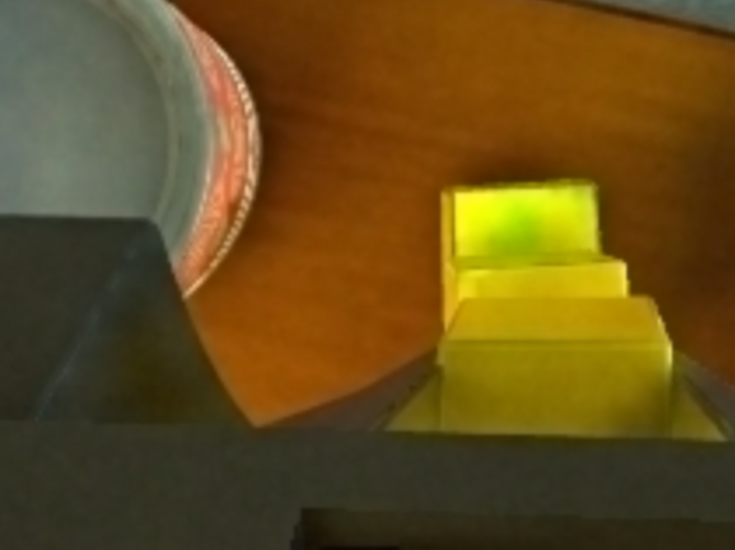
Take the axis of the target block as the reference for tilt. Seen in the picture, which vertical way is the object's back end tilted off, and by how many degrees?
Down, 5°
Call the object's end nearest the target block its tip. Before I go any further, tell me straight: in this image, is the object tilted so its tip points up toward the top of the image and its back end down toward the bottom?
Yes
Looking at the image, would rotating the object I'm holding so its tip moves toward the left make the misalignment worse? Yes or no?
No
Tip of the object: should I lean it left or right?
Left.
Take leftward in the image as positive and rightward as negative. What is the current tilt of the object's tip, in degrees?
-10°
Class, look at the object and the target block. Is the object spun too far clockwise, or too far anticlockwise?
clockwise
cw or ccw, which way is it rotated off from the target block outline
cw
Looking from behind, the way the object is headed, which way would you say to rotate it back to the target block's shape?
Counterclockwise.
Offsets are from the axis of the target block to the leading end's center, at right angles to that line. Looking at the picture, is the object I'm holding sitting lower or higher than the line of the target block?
lower
